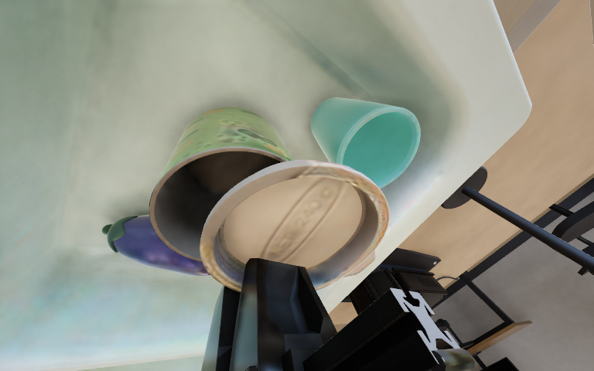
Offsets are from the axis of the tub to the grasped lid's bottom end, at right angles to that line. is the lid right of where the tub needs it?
yes
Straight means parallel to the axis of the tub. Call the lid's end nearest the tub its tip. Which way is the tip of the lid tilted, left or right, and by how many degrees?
Right, 5 degrees
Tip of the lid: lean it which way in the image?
Left
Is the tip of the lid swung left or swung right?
It's swung right.
